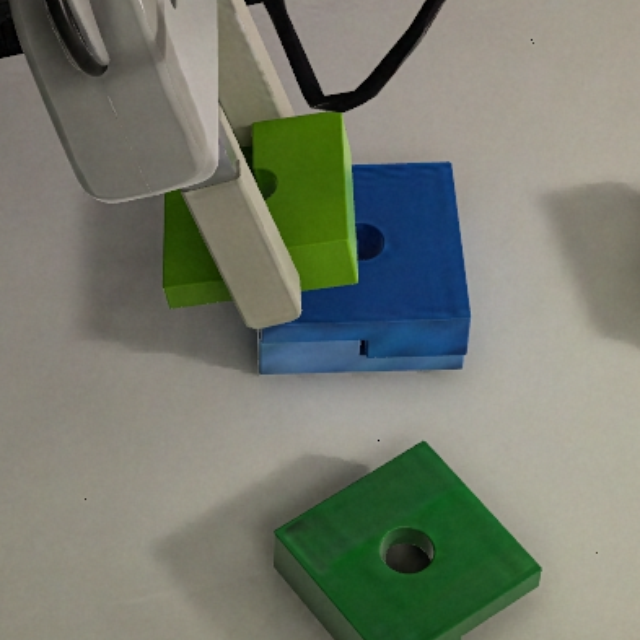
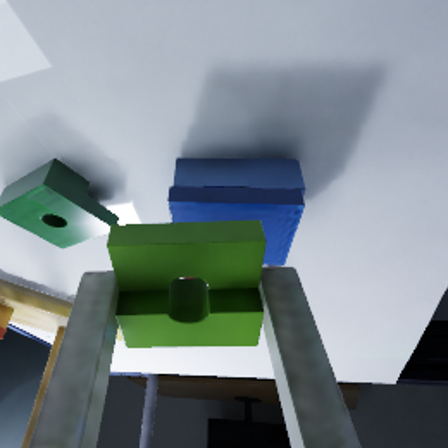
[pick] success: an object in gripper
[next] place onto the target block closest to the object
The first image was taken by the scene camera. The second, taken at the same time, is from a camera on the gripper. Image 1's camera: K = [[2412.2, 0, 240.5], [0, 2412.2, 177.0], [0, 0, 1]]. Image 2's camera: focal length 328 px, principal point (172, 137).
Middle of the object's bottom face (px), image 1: (262, 229)
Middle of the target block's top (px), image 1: (358, 240)
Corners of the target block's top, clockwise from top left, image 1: (251, 166), (452, 160), (472, 319), (260, 326)
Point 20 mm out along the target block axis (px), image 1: (360, 202)
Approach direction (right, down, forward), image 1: [0.00, 0.66, 0.76]
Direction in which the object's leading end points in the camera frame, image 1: [0.19, 0.71, 0.68]
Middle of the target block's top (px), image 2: (232, 236)
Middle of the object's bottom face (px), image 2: (187, 267)
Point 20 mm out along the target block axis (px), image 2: (233, 271)
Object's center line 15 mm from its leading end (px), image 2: (188, 300)
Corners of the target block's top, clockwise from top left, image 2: (166, 201), (306, 204), (285, 265), (177, 260)
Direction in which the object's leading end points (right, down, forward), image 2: [0.01, -0.57, 0.82]
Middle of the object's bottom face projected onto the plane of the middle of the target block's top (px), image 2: (191, 203)
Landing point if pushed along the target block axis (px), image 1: (261, 295)
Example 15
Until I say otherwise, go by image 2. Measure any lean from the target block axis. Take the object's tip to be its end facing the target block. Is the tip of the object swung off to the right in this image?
No.
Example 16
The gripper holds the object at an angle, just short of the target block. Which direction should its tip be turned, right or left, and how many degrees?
Right, 5 degrees
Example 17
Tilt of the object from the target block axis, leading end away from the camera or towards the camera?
Away
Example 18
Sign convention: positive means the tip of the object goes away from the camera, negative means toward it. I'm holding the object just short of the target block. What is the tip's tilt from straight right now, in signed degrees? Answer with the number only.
10
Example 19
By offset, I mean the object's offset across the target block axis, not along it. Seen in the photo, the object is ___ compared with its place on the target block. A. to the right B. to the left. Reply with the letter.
B
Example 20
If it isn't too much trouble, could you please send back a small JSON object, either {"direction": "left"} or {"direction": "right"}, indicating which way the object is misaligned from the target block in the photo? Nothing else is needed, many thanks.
{"direction": "left"}
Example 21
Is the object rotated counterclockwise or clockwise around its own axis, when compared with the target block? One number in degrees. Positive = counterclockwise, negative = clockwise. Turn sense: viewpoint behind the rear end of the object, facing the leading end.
-1
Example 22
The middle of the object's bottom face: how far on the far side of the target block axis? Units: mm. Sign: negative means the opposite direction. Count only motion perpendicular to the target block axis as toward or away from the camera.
-33.6
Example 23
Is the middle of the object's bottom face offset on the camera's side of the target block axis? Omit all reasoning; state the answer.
Yes
